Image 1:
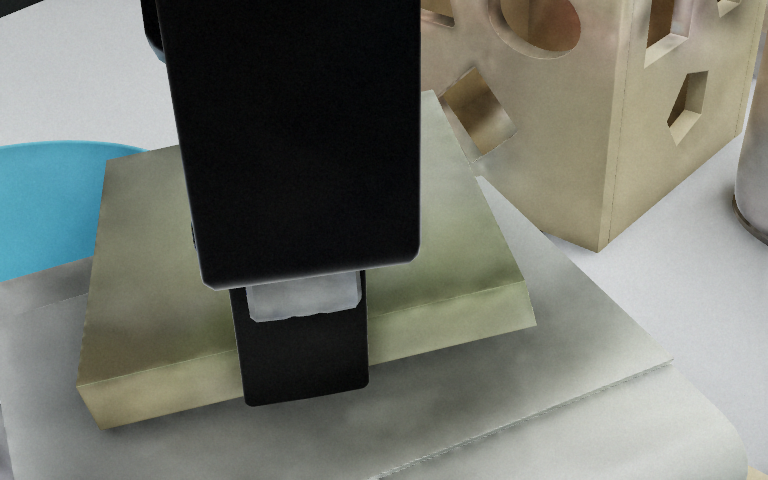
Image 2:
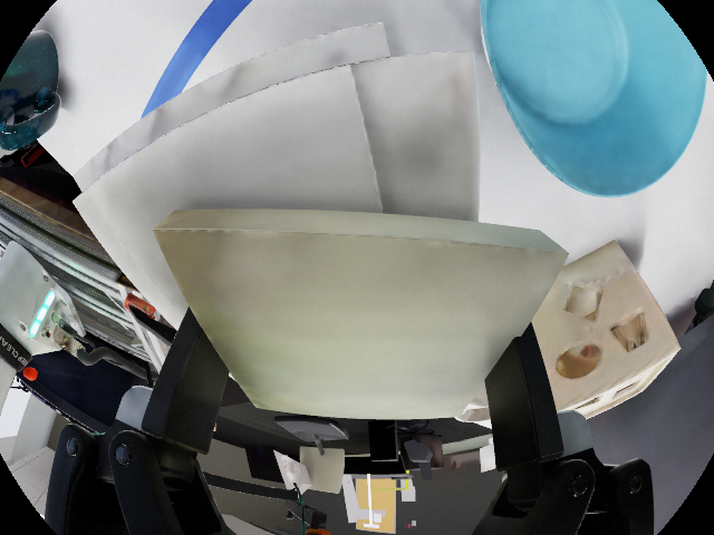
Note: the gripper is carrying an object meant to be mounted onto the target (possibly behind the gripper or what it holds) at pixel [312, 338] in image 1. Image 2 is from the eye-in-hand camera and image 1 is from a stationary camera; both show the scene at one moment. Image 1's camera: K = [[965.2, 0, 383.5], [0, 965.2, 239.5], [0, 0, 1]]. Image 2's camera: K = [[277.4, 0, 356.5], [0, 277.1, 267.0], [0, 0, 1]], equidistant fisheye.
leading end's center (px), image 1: (301, 252)
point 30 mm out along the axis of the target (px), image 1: (296, 207)
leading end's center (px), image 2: (355, 340)
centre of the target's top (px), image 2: (275, 321)
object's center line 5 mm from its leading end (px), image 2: (355, 355)
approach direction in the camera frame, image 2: [0.04, -0.70, 0.71]
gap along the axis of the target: 0.004 m
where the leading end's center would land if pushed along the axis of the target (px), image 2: (356, 328)
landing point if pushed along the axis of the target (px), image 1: (302, 266)

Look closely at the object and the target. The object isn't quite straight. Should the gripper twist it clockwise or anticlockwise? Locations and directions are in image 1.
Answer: anticlockwise

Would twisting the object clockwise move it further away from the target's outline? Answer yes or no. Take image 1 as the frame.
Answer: Yes

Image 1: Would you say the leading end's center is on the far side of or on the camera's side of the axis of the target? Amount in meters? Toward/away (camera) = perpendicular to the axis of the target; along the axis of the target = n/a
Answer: 0.023 m to the far side

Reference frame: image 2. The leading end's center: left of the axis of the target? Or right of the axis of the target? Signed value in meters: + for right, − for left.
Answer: 0.023

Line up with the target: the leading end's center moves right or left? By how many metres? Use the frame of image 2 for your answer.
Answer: 0.023 m left

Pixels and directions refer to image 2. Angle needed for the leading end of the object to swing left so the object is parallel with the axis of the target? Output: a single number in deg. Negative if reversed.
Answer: 0
